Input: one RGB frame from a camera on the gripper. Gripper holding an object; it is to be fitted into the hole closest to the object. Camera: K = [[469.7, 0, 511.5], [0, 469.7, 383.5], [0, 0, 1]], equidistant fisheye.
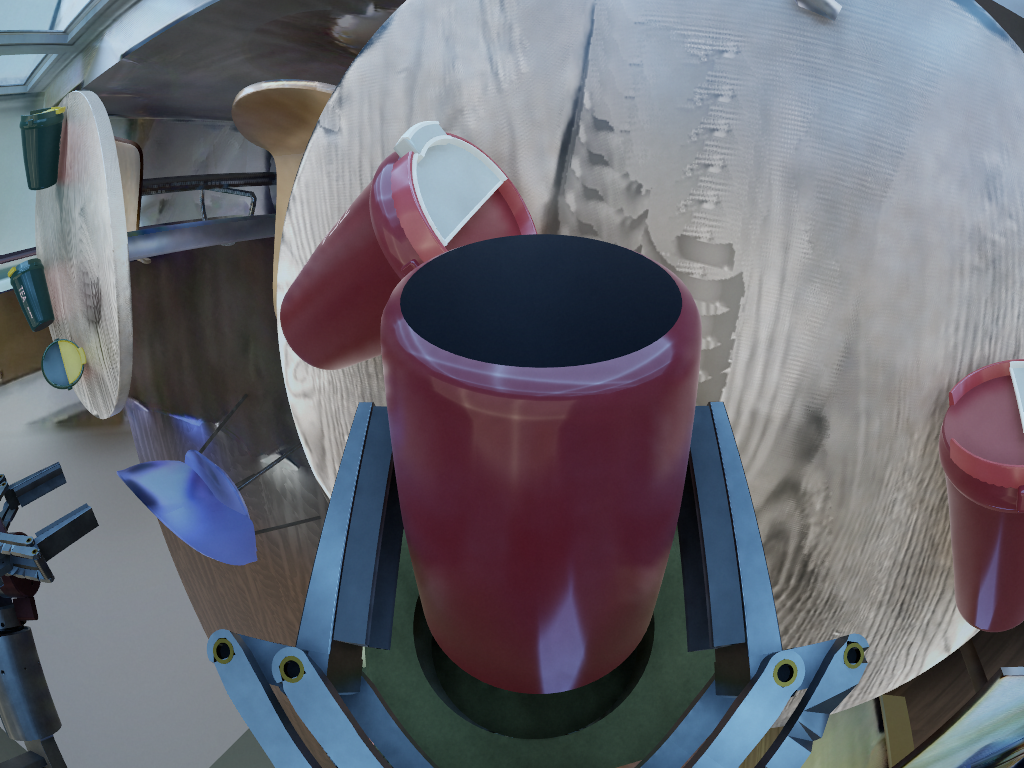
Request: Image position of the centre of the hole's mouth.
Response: (533, 620)

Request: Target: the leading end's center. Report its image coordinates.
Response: (538, 581)

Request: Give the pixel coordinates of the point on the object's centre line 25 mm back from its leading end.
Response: (539, 545)

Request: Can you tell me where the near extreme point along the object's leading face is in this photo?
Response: (541, 694)

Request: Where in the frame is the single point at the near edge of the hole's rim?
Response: (534, 739)

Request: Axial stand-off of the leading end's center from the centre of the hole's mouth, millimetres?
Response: Hard to tell when looking along the axis: probably 0 to 12 mm. A look from the side would help.

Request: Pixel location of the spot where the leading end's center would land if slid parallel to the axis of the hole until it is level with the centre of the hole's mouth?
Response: (538, 588)

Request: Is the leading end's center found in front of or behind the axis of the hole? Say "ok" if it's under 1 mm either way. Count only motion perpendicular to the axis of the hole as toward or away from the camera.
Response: behind

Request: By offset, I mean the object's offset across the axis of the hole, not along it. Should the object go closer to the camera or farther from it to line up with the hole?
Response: Closer

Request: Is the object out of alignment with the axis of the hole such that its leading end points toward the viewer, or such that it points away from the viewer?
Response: toward
